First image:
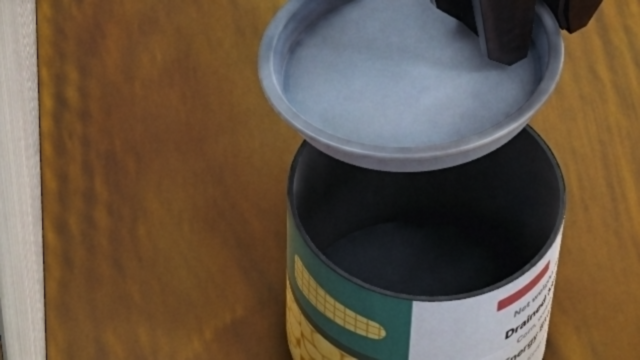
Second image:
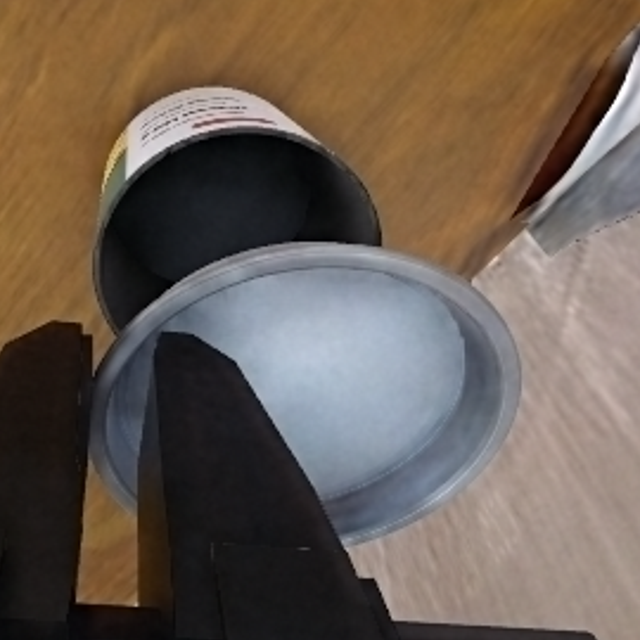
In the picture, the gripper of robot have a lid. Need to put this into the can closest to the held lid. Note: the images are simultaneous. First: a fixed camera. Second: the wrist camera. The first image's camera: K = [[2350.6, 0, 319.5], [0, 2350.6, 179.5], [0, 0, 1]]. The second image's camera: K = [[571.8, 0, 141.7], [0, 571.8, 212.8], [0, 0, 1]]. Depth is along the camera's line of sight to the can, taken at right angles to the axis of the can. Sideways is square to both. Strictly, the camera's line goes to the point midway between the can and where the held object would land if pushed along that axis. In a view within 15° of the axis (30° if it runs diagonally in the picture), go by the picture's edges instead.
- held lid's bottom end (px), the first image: (411, 79)
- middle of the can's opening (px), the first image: (426, 190)
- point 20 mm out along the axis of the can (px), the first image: (431, 133)
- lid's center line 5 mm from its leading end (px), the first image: (410, 62)
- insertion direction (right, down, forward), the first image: [-0.01, 0.64, 0.77]
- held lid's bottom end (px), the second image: (286, 390)
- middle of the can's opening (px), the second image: (237, 269)
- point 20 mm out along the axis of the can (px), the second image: (255, 316)
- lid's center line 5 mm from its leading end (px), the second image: (294, 413)
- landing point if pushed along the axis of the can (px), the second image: (246, 288)
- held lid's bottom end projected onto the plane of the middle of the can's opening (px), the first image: (404, 183)
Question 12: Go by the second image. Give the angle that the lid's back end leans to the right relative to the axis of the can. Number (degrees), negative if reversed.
-3
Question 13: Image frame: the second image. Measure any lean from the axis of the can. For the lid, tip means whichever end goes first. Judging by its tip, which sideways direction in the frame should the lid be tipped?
Left
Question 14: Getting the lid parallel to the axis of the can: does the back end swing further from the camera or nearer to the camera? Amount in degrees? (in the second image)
nearer, 7°
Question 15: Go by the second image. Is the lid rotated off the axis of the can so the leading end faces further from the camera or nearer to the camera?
nearer
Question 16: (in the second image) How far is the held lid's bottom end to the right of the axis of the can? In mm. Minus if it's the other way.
+0.4
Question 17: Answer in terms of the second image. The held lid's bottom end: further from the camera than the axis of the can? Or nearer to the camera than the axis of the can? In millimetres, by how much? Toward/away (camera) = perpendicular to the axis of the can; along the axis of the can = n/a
further, 5.4 mm
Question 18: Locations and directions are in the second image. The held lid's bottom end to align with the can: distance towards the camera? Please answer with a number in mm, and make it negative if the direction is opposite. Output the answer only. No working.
+5.4
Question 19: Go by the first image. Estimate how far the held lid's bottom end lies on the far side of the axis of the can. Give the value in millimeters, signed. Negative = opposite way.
+1.6
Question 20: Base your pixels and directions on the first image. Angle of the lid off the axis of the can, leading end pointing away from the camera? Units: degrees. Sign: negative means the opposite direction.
-5
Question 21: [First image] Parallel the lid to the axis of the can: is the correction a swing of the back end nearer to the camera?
yes
